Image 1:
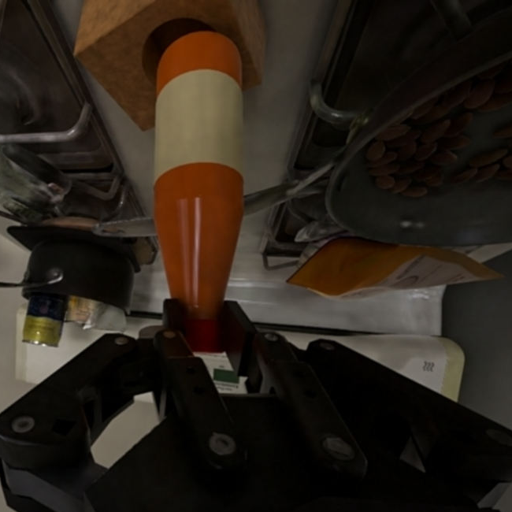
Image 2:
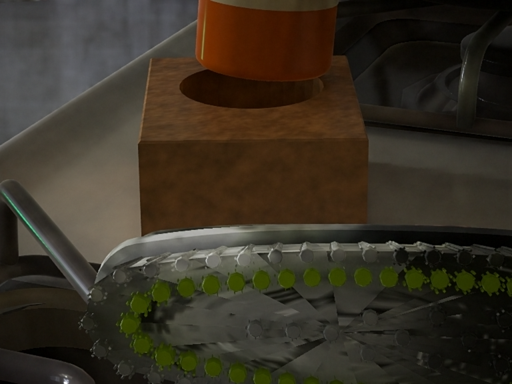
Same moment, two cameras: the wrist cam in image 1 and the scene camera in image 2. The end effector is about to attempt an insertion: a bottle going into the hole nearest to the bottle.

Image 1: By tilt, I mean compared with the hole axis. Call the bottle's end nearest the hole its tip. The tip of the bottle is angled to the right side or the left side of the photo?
It is angled to the left side.

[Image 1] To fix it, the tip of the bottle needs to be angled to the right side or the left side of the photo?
It needs to be angled to the right side.

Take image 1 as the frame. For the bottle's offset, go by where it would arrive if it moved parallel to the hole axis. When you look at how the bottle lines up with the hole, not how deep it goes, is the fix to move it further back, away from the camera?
Yes

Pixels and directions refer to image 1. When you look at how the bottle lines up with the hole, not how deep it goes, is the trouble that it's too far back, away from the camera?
No

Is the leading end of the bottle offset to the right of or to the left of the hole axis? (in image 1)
right

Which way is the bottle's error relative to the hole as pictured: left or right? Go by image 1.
Right

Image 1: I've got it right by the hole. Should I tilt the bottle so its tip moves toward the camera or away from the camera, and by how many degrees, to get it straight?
Tip away from the camera, 2°

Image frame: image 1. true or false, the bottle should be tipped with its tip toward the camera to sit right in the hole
false
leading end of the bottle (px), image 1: (198, 68)
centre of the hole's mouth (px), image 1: (183, 62)
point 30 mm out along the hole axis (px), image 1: (177, 107)
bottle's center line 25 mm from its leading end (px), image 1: (198, 106)
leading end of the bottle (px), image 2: (262, 67)
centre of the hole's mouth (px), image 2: (251, 85)
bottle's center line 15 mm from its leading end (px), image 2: (266, 25)
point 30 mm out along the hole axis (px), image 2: (250, 1)
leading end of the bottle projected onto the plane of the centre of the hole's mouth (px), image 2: (262, 78)
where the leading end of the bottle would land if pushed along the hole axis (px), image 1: (199, 62)

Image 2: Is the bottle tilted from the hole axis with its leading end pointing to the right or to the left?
left

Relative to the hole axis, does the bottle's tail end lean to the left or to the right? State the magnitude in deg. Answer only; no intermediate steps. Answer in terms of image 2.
5° right

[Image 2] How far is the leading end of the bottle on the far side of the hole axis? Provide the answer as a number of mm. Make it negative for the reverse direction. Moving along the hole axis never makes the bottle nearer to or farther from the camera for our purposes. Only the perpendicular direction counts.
8.2

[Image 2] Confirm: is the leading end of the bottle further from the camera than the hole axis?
yes
